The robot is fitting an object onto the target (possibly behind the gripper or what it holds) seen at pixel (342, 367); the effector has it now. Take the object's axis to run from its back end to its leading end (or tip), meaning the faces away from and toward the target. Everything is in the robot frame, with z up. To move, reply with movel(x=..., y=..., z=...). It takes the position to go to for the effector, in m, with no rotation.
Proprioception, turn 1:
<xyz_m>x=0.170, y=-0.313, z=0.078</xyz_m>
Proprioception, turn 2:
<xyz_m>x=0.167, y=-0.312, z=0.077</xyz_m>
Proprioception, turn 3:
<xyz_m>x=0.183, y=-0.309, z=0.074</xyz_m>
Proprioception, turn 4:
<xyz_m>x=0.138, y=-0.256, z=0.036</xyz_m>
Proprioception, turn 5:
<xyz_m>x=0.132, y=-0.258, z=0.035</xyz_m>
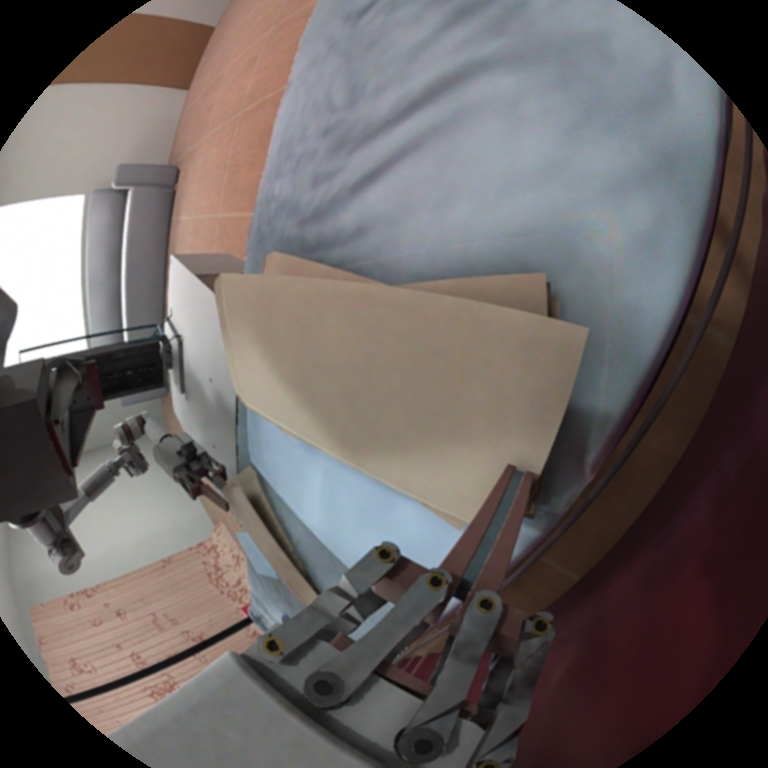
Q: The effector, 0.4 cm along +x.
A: movel(x=0.136, y=-0.258, z=0.035)

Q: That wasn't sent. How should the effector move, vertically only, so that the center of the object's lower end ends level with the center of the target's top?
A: movel(x=0.132, y=-0.258, z=0.009)
